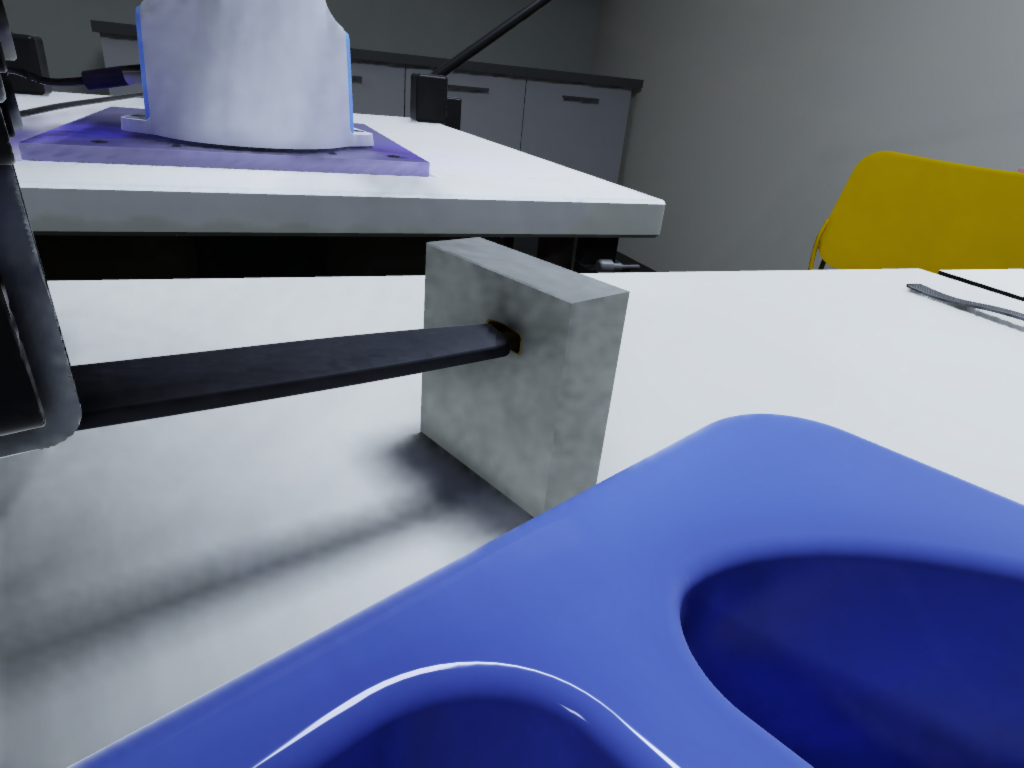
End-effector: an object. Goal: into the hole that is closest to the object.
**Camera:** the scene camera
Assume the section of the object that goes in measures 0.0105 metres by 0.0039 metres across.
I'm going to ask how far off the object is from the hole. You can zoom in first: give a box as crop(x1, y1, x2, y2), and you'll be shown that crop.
crop(360, 220, 590, 450)
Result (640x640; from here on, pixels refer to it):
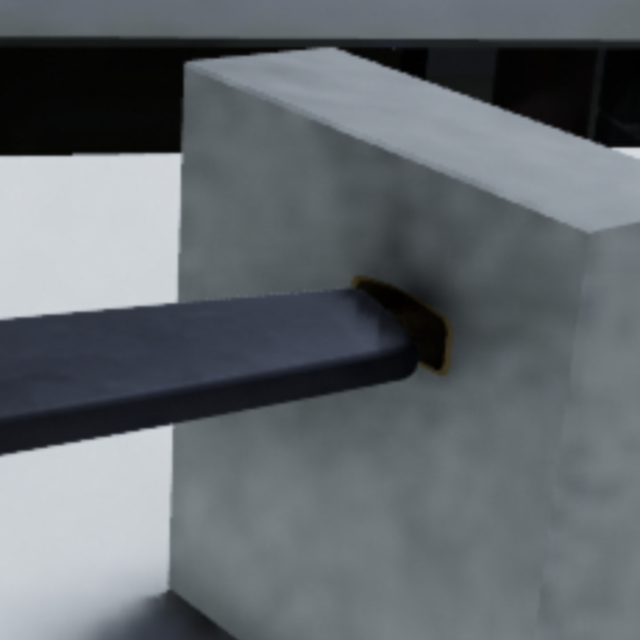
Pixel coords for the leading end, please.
[394, 329]
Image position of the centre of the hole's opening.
[399, 321]
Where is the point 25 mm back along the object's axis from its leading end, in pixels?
[122, 364]
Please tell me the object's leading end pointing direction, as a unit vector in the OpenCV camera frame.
[0.79, -0.15, 0.59]
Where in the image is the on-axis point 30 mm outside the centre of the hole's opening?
[82, 393]
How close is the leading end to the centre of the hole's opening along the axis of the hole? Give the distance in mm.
0.9 mm
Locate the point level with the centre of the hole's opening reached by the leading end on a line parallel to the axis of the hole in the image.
[402, 327]
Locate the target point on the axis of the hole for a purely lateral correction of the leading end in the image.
[391, 323]
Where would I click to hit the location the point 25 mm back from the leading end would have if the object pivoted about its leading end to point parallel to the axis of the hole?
[134, 389]
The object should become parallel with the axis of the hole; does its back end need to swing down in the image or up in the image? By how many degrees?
down, 5°
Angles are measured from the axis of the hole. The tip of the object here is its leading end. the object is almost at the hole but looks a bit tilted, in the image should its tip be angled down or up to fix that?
its tip should be angled up.
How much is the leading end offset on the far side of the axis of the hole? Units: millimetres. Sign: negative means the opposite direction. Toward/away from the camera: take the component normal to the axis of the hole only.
-0.2
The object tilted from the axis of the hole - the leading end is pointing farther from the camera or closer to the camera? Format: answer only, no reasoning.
closer
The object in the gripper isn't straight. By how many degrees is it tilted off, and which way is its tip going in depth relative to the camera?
2°, tip toward the camera
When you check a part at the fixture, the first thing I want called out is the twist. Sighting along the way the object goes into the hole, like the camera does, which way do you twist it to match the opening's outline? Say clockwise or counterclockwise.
counterclockwise
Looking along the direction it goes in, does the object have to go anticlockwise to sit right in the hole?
Yes
